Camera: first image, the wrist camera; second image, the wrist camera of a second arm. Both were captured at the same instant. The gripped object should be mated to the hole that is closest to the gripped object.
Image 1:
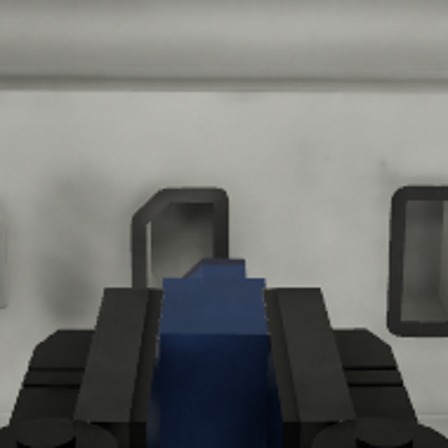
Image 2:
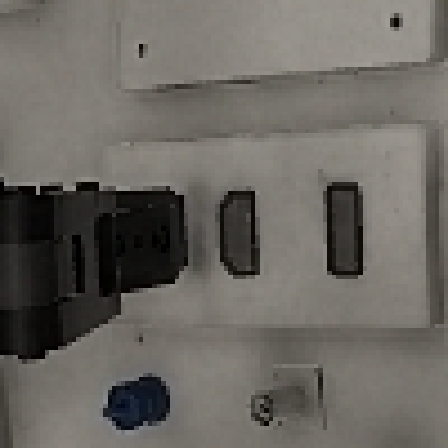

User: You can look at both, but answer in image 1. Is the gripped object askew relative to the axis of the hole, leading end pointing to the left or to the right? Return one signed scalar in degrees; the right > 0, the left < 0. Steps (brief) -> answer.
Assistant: Leading end at (212, 323)
20 mm back along its center line: (213, 395)
If it were straight, that would be at (212, 391)
The difference has a component of 1.4 px to the right
At about 9.0 px/mm, that's 1.4 / 9.0 = 0.2 mm
Its tail end leans asin(0.2 / 20) = 1° that way, so its leading end points to the left
Final answer: -1
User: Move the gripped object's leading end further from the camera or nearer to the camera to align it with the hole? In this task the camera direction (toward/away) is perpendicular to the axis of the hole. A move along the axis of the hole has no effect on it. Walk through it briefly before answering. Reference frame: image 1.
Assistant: Image 1: leading end at (212, 323), hole at (180, 262)
Image 2: leading end at (175, 230), hole at (237, 233)
Let g be the gap along the axis, d the offset away from image 1's camera, and s the offset to the right in image 1
s ≈ 4.8 mm
In image 1 it looks 7.3 mm out along the axis: 0.34 g + 0.94 d - 0.03 s = 7.3
In image 2 it looks 16.2 mm out along the axis: 0.65 g + 0.09 d - 0.76 s = 16.2
Solving: g = 31.0 mm, d = -3.3 mm
Final answer: further
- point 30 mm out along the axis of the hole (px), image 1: (173, 341)
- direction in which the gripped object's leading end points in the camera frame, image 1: [-0.02, -0.32, 0.95]
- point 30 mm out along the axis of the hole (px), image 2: (164, 242)
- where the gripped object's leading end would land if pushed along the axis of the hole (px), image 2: (250, 222)
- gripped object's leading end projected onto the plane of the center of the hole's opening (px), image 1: (214, 243)
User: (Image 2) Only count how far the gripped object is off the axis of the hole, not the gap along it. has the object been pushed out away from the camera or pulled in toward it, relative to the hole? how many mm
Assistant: pulled in toward the camera, 5.1 mm
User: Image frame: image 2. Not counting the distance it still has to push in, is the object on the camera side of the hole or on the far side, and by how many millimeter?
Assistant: On the camera side, 5.1 mm.
